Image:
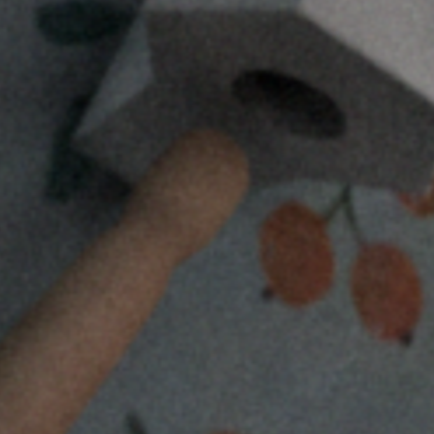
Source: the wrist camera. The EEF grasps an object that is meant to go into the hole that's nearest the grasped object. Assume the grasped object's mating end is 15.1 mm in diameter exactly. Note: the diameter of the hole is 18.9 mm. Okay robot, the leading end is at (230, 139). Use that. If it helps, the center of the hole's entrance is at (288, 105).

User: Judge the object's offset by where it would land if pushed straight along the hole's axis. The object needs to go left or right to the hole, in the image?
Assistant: Right
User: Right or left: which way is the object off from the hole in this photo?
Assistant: It's off to the left.
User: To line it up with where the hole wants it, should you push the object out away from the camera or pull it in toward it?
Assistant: Pull in
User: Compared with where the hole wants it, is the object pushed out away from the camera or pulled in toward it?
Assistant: Pushed out
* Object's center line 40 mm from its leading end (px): (73, 335)
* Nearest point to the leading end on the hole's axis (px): (279, 126)
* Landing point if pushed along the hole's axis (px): (239, 120)
